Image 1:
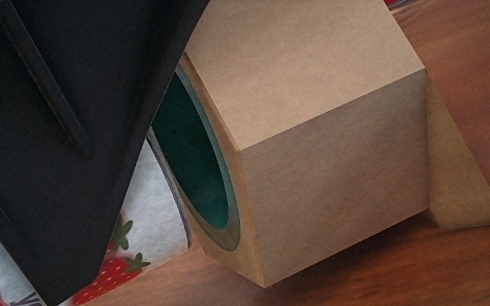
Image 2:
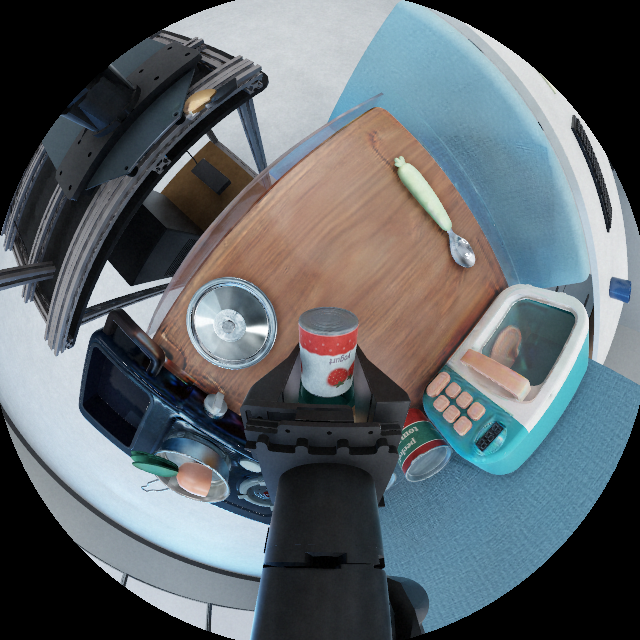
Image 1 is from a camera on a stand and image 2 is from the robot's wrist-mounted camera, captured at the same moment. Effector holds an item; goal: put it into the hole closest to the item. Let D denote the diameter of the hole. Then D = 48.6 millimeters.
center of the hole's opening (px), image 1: [179, 134]
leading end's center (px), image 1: [147, 162]
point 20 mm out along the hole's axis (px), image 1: [101, 169]
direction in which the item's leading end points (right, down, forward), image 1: [0.87, -0.43, 0.23]
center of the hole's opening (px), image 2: [327, 389]
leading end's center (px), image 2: [326, 379]
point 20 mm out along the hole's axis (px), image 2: [327, 373]
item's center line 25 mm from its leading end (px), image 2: [327, 357]
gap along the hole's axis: 9.2 mm
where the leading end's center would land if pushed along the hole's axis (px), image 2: [326, 386]
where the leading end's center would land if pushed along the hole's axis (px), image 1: [183, 146]

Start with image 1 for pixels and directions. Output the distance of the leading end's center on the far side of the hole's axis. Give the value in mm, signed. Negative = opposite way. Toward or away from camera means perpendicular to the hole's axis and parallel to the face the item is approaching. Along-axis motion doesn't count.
1.0

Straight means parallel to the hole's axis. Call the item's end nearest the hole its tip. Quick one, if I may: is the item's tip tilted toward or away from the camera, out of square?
Toward

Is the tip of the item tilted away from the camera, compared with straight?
No

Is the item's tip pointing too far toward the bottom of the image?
No

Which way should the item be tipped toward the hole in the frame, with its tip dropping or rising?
dropping

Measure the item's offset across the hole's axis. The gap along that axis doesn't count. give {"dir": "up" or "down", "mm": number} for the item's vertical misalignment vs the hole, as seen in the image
{"dir": "down", "mm": 2.9}

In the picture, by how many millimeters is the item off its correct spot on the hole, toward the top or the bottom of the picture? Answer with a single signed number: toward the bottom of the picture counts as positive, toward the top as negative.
+2.9 mm
